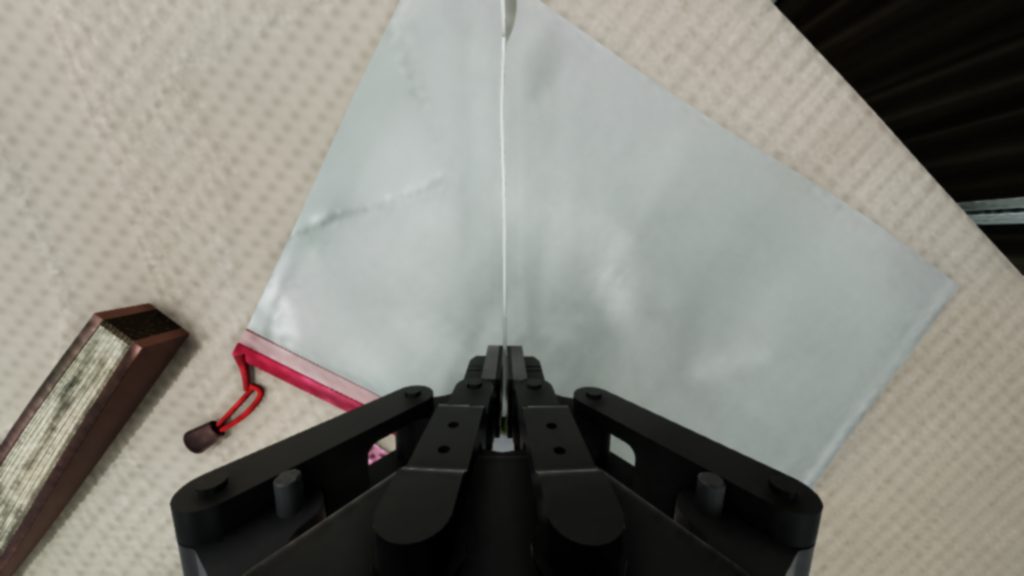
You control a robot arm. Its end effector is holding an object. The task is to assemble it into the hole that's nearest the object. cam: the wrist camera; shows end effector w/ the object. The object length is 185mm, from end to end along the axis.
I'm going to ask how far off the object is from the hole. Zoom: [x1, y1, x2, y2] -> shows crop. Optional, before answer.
[430, 320, 600, 490]
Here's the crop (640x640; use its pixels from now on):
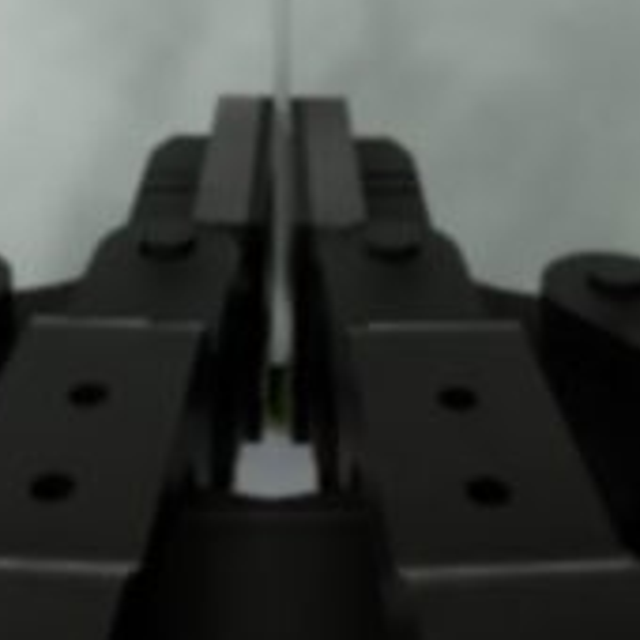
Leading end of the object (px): (278, 359)
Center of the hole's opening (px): (276, 388)
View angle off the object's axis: 60.6°
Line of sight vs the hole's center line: 62.0°
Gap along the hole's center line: 0.50 cm
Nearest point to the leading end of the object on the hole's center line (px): (286, 351)
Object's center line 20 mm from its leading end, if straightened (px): (321, 206)

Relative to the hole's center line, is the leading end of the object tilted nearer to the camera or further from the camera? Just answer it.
Further

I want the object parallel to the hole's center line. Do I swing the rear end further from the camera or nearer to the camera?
Further

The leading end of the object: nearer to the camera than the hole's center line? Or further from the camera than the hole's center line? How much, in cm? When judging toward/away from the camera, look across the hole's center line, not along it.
0.26 cm nearer

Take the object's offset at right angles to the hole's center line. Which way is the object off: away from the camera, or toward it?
toward

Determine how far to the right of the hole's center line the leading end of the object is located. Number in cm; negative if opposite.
-0.07

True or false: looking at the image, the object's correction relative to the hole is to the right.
True

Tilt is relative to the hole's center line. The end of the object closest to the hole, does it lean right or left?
It leans right.

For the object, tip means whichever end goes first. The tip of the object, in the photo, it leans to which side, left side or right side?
right
